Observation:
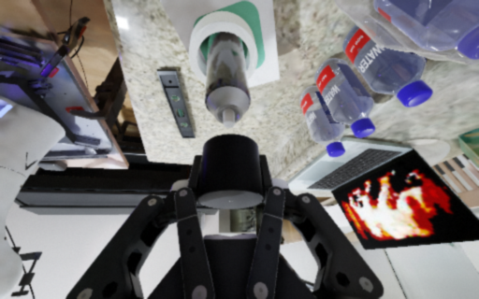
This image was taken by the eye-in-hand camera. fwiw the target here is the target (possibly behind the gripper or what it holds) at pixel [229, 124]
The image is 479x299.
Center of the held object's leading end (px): (230, 150)
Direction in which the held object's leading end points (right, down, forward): [-0.03, -0.84, 0.54]
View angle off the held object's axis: 57°
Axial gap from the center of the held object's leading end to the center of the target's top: 30.0 mm
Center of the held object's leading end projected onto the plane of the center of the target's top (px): (229, 126)
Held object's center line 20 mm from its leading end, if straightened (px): (231, 169)

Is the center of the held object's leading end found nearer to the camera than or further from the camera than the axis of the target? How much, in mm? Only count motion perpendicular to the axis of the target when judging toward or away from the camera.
1.7 mm further

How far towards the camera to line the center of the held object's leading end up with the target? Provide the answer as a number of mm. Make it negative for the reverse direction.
1.7

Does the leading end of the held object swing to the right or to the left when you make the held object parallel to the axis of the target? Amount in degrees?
2° left

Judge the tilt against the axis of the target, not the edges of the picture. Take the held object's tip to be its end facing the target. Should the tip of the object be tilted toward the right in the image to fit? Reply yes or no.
no
